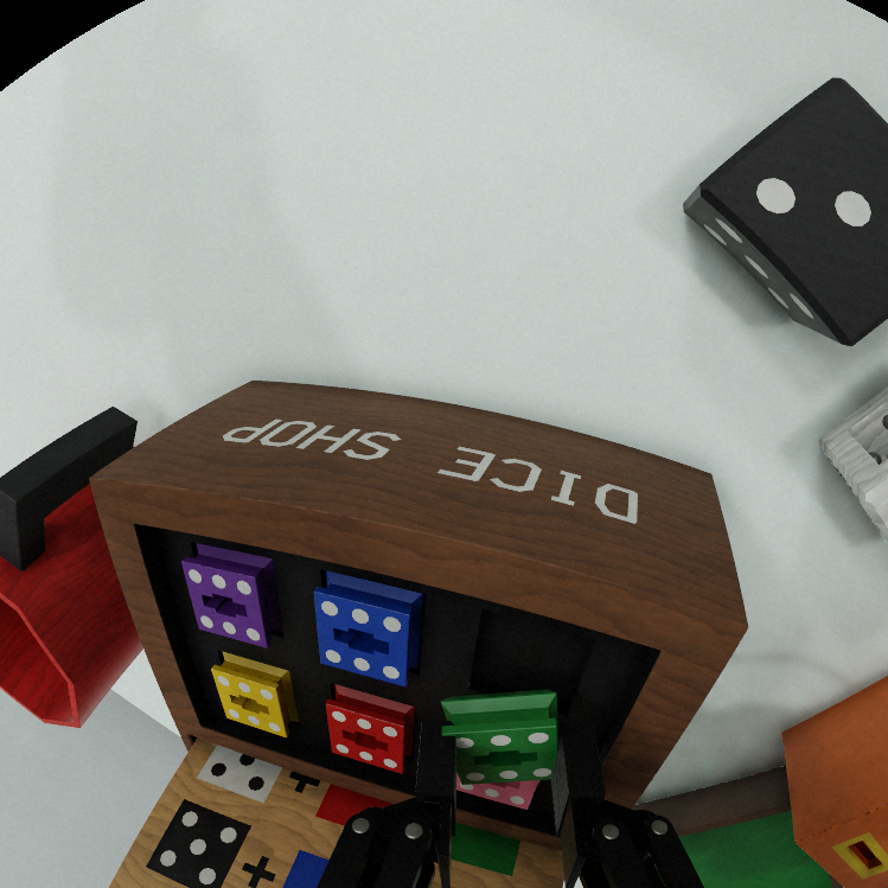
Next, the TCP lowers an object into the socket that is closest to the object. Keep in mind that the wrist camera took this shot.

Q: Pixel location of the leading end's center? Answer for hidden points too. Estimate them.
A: x=504, y=719
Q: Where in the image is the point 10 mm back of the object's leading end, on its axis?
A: x=504, y=754
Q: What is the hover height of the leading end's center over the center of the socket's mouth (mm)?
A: 13.5 mm
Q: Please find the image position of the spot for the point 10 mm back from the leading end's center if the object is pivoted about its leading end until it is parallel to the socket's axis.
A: x=495, y=750
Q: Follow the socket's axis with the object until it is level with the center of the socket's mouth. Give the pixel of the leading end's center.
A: x=515, y=681
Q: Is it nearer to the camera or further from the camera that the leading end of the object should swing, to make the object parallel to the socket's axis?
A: further
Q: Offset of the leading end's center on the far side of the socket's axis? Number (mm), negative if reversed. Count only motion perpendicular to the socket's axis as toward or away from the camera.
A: 6.5
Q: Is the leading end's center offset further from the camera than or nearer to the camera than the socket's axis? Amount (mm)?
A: further, 6.5 mm
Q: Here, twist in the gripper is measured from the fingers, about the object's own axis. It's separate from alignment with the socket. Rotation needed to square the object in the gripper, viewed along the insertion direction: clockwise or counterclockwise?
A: Clockwise
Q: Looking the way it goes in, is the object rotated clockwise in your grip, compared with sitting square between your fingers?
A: No
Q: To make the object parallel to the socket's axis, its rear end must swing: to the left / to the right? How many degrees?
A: left, 14 degrees
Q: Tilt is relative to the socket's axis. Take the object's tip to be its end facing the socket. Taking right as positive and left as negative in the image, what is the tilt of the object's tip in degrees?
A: -14°
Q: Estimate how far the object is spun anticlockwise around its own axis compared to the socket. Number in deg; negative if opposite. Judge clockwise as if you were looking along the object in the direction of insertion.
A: 15
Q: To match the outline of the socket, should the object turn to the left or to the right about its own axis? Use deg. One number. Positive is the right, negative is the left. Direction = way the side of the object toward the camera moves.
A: 15
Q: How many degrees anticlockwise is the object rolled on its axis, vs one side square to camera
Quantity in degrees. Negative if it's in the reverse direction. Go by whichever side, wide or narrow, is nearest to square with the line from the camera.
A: 6
